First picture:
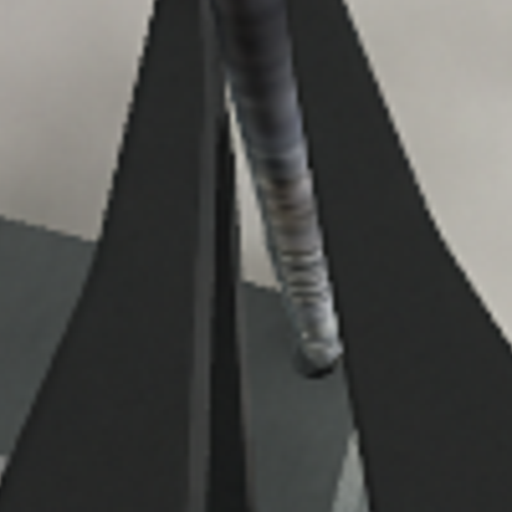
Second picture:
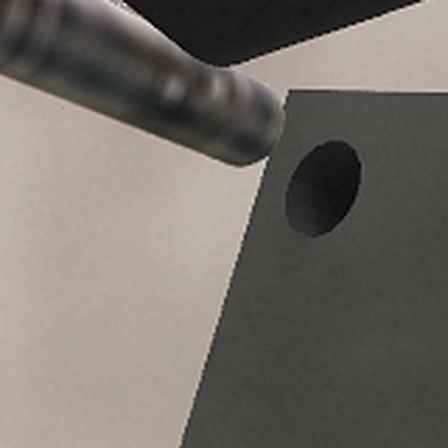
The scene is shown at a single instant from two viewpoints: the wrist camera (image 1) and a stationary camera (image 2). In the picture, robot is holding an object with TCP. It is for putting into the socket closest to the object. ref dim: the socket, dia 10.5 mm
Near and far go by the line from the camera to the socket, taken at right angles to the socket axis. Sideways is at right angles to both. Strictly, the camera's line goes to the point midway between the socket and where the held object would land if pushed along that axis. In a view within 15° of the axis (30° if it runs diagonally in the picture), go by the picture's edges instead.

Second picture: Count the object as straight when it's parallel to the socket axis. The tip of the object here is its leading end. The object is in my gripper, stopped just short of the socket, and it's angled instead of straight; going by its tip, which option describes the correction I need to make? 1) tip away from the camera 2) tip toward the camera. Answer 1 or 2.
1
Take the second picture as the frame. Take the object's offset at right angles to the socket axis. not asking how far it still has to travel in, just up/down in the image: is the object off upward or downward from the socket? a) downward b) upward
b
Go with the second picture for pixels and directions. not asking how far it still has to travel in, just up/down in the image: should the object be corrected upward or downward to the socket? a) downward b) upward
a
